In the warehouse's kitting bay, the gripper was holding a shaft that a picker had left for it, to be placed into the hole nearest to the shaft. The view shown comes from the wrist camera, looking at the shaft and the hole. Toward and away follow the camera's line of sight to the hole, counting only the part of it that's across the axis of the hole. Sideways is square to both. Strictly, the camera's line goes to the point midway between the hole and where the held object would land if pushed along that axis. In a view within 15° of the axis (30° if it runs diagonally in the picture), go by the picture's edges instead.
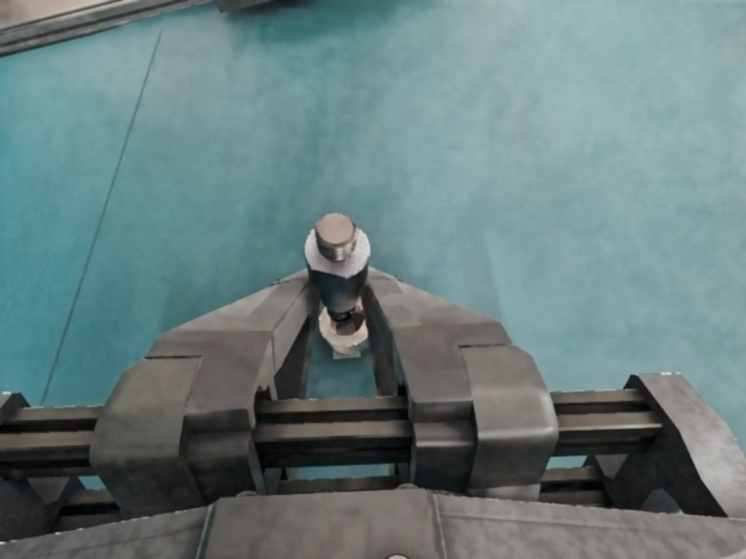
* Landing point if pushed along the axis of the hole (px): (346,319)

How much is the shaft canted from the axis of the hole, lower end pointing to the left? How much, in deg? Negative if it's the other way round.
9
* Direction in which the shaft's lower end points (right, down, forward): [-0.05, 0.41, 0.91]

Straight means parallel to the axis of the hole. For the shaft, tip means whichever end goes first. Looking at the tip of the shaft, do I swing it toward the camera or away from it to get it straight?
Toward

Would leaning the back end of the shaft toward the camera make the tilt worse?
Yes

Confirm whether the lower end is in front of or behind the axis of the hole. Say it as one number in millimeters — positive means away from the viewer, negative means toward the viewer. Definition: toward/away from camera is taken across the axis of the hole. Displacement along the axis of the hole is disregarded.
0.3
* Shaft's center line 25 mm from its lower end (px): (339,288)
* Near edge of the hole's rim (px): (355,332)
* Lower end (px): (341,311)
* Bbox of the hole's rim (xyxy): [329, 303, 364, 335]
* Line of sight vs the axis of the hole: 27°
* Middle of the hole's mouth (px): (346,319)
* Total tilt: 14°
